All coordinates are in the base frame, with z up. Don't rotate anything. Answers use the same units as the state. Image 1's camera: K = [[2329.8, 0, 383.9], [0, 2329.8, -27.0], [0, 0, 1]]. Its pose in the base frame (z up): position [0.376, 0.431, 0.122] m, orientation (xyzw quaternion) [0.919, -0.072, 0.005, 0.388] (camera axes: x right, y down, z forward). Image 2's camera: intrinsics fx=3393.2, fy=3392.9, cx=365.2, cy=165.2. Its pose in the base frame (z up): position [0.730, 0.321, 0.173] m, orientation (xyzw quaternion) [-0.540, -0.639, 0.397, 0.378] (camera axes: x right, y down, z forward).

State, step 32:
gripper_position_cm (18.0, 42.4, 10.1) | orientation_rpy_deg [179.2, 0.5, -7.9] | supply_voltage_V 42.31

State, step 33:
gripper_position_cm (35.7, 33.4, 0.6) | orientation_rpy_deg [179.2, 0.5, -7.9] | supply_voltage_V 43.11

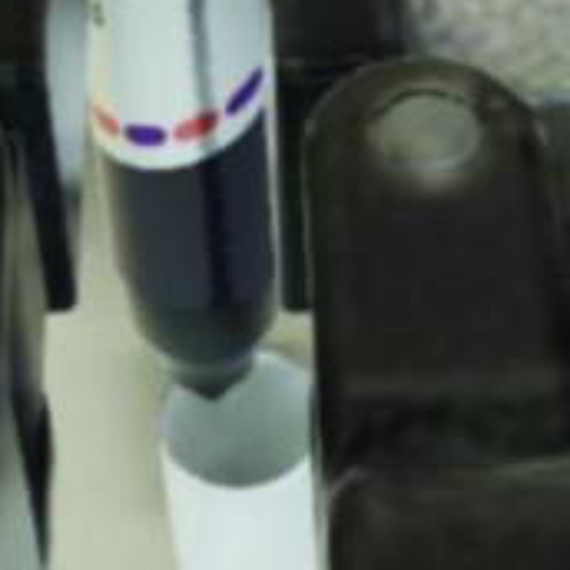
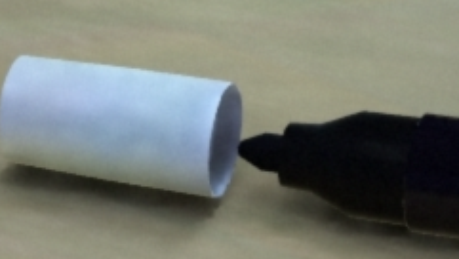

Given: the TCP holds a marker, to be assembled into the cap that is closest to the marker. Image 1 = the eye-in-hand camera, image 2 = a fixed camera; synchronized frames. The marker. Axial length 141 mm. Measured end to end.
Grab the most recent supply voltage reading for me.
43.11 V

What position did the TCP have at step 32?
(18.0, 42.4, 10.1)

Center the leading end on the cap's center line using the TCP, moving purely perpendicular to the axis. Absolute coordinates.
(35.9, 33.4, 0.8)
